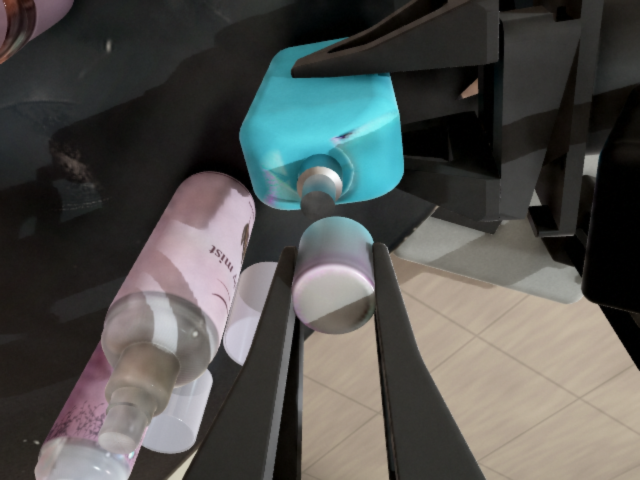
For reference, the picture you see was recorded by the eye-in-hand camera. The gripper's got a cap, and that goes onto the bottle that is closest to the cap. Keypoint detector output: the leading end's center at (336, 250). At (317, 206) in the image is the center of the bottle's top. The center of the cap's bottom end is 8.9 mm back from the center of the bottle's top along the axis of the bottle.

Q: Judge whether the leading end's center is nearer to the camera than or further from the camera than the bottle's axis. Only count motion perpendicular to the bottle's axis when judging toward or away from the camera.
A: Further

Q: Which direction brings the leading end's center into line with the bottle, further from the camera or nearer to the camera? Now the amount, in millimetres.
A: 8.6 mm nearer

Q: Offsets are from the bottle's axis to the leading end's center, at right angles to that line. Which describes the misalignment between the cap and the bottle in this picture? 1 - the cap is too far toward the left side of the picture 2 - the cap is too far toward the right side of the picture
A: 2

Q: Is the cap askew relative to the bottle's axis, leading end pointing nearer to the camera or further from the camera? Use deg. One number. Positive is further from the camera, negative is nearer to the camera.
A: 4

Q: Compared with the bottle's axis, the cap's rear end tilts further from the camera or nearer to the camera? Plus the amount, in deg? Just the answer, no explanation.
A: 4° nearer

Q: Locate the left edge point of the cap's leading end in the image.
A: (299, 247)

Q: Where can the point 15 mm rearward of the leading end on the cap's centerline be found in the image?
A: (334, 280)

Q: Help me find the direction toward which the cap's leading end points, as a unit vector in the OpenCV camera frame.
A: [0.06, -0.50, 0.87]

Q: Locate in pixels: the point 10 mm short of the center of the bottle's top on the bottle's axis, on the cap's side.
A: (316, 225)

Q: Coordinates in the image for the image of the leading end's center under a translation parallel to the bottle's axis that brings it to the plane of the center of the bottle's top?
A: (337, 232)
